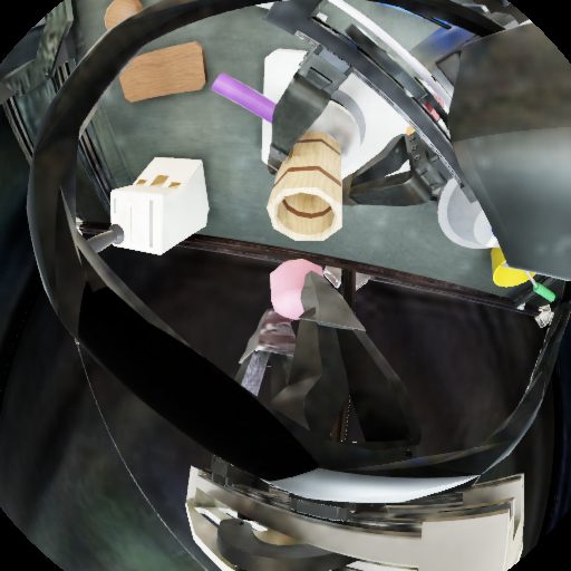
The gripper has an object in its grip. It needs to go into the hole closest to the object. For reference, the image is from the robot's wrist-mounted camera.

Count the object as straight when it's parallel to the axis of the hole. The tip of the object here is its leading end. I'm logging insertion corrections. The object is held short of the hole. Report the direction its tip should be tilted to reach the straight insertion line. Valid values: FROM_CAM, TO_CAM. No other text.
TO_CAM
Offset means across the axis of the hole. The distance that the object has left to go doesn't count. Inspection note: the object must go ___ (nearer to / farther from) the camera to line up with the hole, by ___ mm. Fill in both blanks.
Nearer to, 12.0 mm
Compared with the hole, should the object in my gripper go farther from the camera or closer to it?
It should go closer to the camera.
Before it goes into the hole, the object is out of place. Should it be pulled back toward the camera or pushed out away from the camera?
Pulled back
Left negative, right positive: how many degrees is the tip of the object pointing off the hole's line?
-13.0°
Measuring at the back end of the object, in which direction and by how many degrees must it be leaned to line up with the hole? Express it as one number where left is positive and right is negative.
+13.0°
